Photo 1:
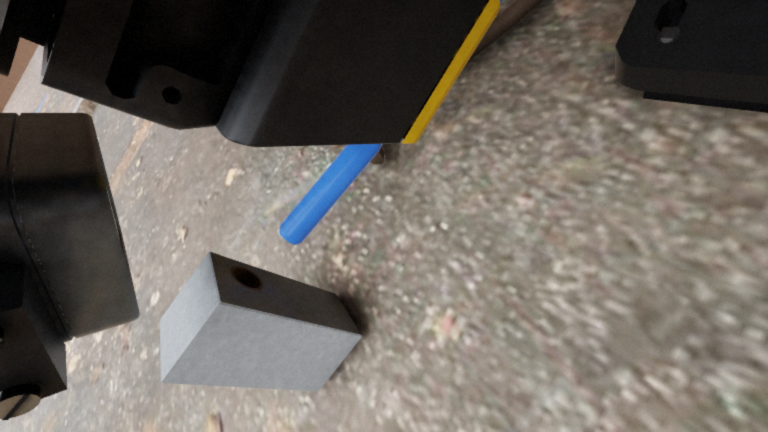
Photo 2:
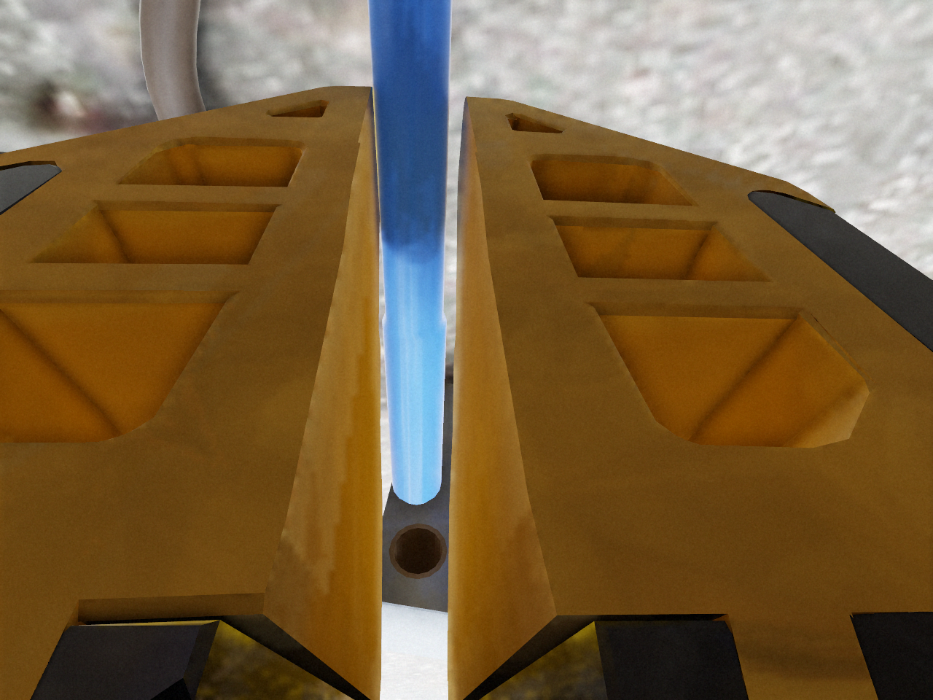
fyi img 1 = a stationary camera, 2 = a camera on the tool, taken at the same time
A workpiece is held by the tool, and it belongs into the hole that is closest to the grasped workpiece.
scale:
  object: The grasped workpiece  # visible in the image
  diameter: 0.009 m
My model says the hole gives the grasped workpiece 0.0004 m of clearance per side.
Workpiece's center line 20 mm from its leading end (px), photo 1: (326, 191)
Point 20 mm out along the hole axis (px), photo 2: (416, 502)
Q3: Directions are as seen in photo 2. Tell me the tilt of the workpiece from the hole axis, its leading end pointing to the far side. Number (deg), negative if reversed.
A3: -4
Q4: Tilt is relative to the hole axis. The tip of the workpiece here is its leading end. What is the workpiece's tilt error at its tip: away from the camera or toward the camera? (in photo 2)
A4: The tip is off by 4° toward the camera.
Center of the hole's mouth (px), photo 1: (247, 277)
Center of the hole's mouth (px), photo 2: (418, 550)
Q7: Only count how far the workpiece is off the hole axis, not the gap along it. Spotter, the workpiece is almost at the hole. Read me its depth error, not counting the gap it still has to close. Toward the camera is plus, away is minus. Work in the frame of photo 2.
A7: -4.0 mm
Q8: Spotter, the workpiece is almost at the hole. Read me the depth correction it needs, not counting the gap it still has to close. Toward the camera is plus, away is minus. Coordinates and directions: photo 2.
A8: +4.0 mm
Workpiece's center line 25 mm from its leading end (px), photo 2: (415, 400)
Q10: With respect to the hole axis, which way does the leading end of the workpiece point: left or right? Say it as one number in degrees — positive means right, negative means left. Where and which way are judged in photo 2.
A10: -1
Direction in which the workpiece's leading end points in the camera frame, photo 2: [-0.05, 0.73, 0.68]
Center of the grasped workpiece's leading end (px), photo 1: (287, 238)
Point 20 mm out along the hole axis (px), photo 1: (282, 229)
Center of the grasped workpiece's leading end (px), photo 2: (416, 488)
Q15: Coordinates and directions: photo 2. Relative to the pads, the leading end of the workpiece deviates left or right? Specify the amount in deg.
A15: 1 degree right
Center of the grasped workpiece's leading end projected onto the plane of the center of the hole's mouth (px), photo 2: (418, 532)
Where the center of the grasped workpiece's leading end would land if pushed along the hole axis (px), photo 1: (257, 279)
